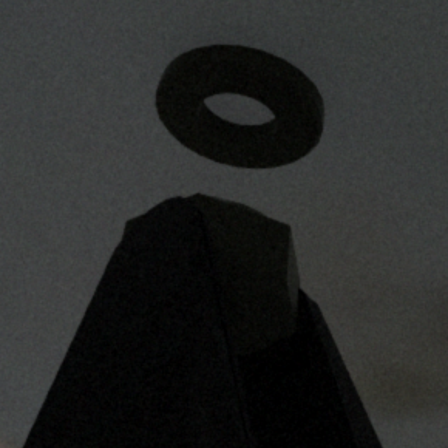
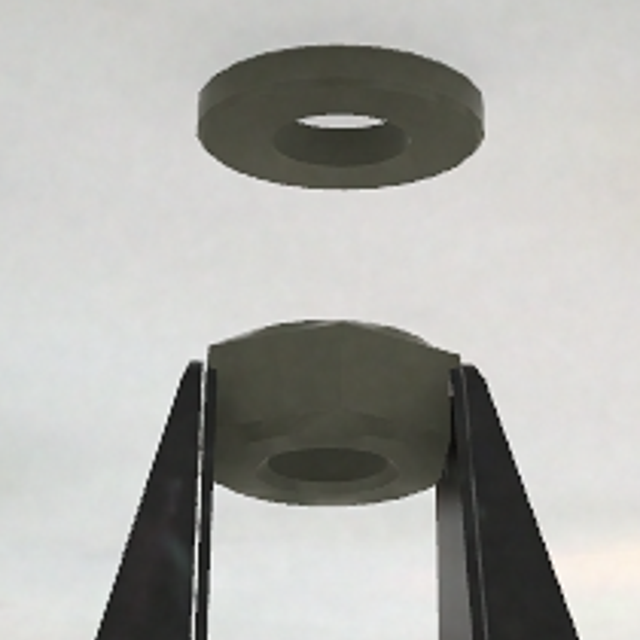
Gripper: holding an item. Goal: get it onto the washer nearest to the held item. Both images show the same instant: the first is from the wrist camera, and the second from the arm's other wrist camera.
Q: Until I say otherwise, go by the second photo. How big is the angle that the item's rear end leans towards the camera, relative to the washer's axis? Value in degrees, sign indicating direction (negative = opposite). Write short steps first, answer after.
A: If it were straight, the item would be seen about 74° from end-on
It's seen about 69° from end-on
Its rear end leans 74 - 69 = 5° towards the camera, so its leading end points away from the camera
So: +5

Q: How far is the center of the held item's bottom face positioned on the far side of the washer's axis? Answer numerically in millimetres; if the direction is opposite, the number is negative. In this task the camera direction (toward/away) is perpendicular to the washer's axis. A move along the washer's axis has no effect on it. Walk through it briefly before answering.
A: The second photo: leading end at (328, 362), washer at (340, 141)
The first photo: leading end at (215, 242), washer at (236, 120)
Let g be the gap along the axis, d the offset away from the second photo's camera, and s the offset to the right in the second photo
s ≈ -0.6 mm
In the second photo it looks 12.7 mm out along the axis: 0.93 g + 0.38 d = 12.7
In the first photo it looks 0.5 mm across the axis (right is positive): -0.62 d + 0.79 s = 0.5
Solving: g = 14.3 mm, d = -1.6 mm
So: -1.6
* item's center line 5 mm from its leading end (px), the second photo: (328, 446)
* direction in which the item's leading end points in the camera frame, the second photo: [-0.01, -0.88, 0.47]
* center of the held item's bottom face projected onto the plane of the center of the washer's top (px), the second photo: (331, 131)
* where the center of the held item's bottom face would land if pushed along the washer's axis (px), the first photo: (243, 111)

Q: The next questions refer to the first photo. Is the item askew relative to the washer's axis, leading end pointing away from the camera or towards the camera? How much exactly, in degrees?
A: 4° away

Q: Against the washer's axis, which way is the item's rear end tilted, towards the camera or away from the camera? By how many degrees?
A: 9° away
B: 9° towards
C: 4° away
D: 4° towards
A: D

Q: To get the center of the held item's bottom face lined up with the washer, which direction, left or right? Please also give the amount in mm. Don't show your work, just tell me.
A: 0.5 mm left
